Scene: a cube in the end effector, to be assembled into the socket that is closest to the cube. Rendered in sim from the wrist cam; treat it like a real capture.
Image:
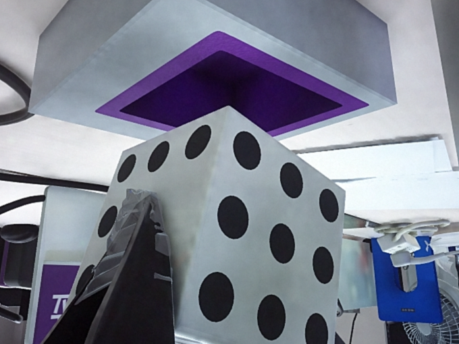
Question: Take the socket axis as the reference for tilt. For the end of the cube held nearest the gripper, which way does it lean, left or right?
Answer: left
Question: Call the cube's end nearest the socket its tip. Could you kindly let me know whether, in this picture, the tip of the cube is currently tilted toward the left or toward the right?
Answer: The tip is tilted toward the right.
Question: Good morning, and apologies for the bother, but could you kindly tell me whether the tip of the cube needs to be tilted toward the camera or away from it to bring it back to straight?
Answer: Toward
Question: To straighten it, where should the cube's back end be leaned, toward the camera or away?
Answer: It should be leaned away from the camera.
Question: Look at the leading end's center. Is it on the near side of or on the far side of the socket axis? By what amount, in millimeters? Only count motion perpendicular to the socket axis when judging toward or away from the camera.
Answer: Near side, 5.2 mm
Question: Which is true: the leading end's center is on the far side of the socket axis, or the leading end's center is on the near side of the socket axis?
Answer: Near side
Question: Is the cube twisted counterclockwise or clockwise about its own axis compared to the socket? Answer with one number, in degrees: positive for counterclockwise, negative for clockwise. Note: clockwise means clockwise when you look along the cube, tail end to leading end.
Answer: -1
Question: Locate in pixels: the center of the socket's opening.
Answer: (228, 108)
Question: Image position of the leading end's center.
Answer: (230, 169)
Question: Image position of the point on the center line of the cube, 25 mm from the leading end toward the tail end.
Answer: (215, 238)
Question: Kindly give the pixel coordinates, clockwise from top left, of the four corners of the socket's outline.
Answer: (117, 111), (220, 49), (344, 105), (233, 143)
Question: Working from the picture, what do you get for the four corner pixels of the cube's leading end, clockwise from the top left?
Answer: (121, 149), (229, 102), (347, 190), (231, 209)
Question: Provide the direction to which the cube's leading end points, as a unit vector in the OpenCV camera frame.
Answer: [0.21, -0.86, 0.46]
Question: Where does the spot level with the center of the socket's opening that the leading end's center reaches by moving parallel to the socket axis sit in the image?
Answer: (230, 103)
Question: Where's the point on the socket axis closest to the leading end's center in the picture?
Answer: (229, 172)
